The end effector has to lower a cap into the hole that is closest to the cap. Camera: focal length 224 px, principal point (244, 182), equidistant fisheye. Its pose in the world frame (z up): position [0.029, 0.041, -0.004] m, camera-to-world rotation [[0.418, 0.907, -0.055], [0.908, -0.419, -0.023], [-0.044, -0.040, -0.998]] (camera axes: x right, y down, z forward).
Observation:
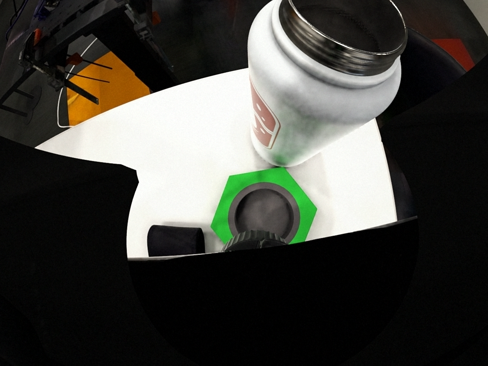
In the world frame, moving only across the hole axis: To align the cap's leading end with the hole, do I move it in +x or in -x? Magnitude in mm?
26.5 mm -x
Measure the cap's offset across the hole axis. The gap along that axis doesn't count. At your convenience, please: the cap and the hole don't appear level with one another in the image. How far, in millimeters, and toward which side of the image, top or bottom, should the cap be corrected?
Toward the top, 33.6 mm
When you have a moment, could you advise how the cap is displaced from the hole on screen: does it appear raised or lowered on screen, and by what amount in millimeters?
Lowered, 33.6 mm
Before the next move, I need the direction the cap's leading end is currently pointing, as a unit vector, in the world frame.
[-0.14, 0.09, -0.99]
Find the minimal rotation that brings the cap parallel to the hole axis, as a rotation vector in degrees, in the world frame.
[-5, -8, 0]
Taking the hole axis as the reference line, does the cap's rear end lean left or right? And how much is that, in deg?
Hard to tell from this view: somewhere between 17° left and 14° right. I'd look again from closer, or from another side.
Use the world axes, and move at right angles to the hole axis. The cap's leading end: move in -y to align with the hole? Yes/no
No
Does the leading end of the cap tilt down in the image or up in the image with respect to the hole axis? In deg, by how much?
Can't tell exactly from this view: probably between 35° up and 4° up. A closer look or another angle would help.
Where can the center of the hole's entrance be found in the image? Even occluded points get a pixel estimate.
(264, 218)
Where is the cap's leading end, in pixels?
(256, 265)
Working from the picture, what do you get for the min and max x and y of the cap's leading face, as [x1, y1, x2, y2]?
[218, 229, 295, 296]
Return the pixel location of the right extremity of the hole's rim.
(293, 218)
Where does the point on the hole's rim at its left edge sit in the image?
(234, 218)
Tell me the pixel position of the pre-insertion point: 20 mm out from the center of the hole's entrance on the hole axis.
(265, 220)
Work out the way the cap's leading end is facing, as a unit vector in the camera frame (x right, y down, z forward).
[0.06, -0.12, 0.99]
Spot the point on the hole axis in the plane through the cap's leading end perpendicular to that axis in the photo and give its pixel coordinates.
(268, 228)
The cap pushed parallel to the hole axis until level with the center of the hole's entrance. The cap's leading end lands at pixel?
(256, 246)
